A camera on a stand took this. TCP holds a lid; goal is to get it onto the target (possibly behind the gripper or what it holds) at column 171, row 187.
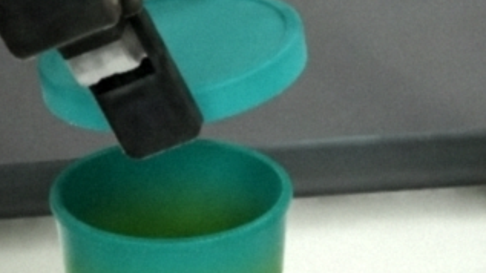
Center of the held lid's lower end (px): [175, 73]
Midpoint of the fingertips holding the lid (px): [202, 107]
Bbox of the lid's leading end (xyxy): [43, 19, 307, 133]
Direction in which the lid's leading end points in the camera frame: [0.12, 0.88, 0.46]
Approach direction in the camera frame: [-0.01, 0.89, 0.46]
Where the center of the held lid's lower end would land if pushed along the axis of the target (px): [179, 180]

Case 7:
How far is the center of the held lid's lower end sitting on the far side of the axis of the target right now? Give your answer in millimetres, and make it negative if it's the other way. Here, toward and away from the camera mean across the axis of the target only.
4.1

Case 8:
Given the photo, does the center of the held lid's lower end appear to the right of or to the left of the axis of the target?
Right

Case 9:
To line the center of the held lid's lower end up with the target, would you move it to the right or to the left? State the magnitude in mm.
Left, 2.3 mm
